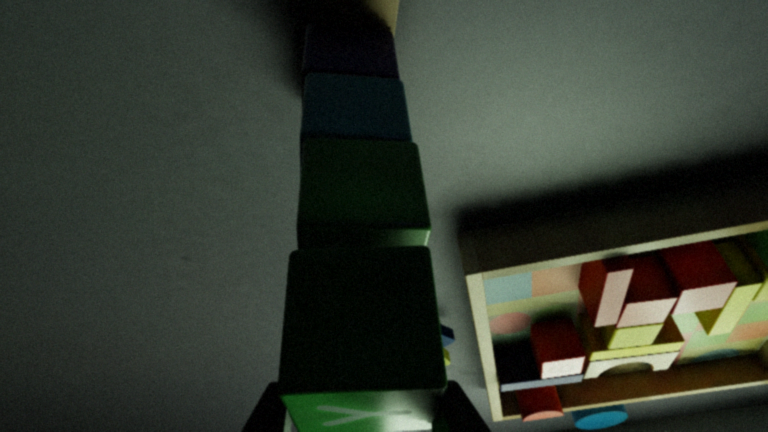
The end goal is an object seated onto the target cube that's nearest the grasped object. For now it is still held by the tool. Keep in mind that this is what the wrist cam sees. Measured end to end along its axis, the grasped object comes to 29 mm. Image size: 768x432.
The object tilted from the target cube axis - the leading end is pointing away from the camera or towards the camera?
Towards
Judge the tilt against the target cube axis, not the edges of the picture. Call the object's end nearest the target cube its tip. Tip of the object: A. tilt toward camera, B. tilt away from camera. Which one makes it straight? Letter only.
B
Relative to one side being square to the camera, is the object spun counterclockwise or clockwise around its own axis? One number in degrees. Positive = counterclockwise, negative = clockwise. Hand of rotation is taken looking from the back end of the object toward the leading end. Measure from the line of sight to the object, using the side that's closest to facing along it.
1
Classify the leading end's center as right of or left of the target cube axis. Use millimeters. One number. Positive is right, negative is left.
0.0
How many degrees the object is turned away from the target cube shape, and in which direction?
5° counterclockwise
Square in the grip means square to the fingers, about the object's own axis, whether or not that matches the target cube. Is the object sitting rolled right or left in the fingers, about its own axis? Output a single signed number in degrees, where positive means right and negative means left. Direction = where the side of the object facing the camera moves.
-5
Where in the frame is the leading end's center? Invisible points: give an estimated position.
[361, 281]
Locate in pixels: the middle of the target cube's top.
[361, 266]
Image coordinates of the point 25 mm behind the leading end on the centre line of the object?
[364, 392]
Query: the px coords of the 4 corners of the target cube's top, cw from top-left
[295, 224], [434, 226], [414, 300], [300, 300]
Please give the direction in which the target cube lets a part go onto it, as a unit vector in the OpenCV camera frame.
[-0.06, -0.74, 0.67]
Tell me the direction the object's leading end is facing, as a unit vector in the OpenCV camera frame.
[-0.05, -0.79, 0.61]
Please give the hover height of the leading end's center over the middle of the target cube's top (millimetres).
3.9 mm
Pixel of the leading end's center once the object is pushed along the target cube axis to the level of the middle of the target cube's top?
[361, 267]
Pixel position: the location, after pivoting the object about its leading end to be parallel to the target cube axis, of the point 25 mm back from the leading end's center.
[365, 388]
